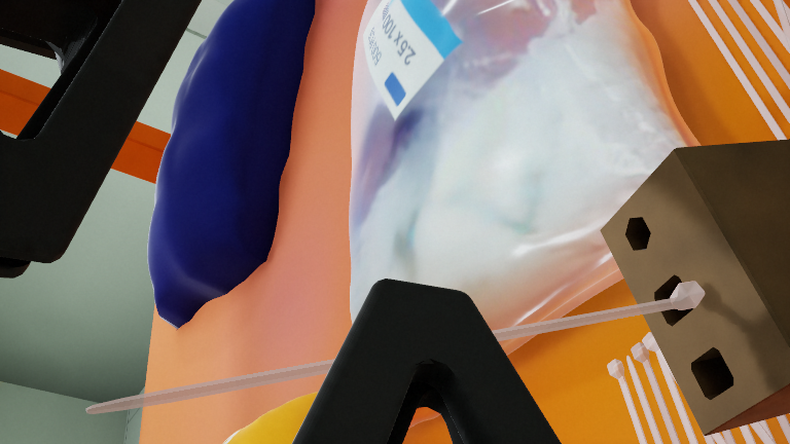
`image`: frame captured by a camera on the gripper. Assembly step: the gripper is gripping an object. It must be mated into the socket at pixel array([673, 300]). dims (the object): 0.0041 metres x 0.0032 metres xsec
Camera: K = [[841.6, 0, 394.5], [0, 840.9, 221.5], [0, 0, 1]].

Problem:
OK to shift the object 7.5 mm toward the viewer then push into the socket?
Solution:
Not yet. That move goes the wrong way. Turn the object 14° clockwise, as seen from its rear end. Move the object 7.5 mm away from the viewer. Then slide it straight in.
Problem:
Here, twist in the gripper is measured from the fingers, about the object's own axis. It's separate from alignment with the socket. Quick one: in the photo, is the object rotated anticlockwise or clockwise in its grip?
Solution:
It's rotated anticlockwise in its grip.
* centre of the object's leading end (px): (696, 293)
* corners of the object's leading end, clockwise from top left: (696, 278), (708, 292), (697, 308), (685, 295)
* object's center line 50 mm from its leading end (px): (438, 340)
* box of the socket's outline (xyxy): [652, 272, 695, 328]
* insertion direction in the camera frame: [0.90, -0.09, 0.42]
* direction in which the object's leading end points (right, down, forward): [0.90, -0.10, 0.43]
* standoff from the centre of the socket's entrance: 1.5 mm
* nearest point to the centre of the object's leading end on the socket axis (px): (666, 301)
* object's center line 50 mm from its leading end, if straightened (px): (436, 339)
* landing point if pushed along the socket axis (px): (703, 292)
